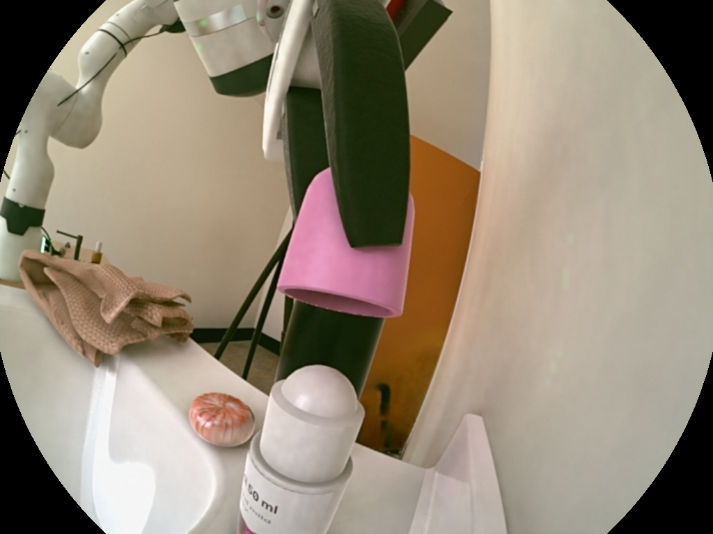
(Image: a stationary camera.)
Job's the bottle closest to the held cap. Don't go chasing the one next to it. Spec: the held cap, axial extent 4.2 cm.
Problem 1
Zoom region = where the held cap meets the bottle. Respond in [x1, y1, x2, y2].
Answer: [220, 230, 410, 420]
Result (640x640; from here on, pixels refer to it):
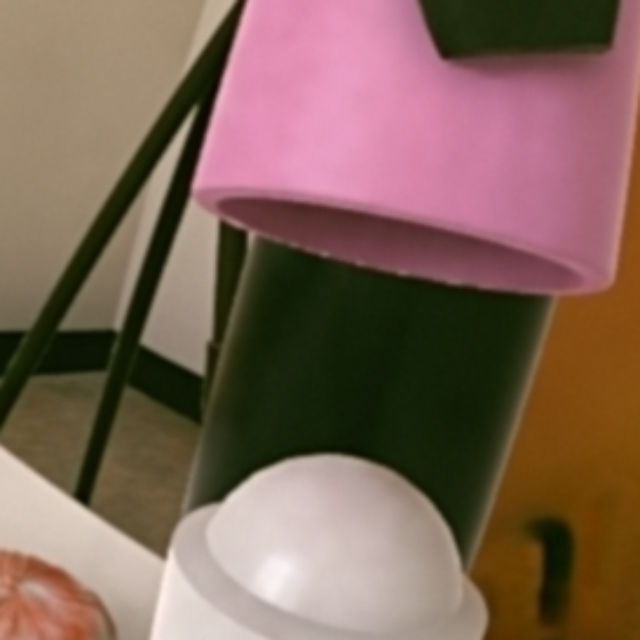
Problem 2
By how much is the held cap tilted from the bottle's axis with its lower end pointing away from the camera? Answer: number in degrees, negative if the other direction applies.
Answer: -12.6
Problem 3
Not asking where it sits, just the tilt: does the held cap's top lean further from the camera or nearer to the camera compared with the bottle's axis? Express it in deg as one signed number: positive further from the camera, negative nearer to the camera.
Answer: 12.6
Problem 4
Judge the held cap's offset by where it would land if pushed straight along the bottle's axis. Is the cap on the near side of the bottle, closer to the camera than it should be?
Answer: Yes
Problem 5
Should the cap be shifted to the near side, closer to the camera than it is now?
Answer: No
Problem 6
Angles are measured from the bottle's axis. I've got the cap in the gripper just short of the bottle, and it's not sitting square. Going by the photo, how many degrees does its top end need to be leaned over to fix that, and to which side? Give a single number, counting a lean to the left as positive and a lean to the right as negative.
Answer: -4.5°
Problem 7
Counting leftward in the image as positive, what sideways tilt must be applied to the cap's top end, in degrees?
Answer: -4.5°
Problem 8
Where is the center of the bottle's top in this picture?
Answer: (362, 469)
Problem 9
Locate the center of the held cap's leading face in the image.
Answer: (399, 250)
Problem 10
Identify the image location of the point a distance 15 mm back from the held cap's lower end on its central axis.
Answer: (433, 88)
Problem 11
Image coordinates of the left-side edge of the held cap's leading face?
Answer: (195, 204)
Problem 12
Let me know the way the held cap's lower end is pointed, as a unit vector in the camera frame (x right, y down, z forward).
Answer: [-0.19, 0.94, -0.29]
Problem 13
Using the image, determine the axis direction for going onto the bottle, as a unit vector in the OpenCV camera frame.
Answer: [-0.28, 0.96, -0.07]
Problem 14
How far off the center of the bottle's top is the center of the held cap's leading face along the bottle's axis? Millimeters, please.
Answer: 20.5 mm
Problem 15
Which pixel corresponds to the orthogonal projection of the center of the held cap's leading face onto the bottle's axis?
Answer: (424, 256)
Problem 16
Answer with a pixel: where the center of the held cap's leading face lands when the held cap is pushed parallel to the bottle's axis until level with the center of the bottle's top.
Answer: (336, 467)
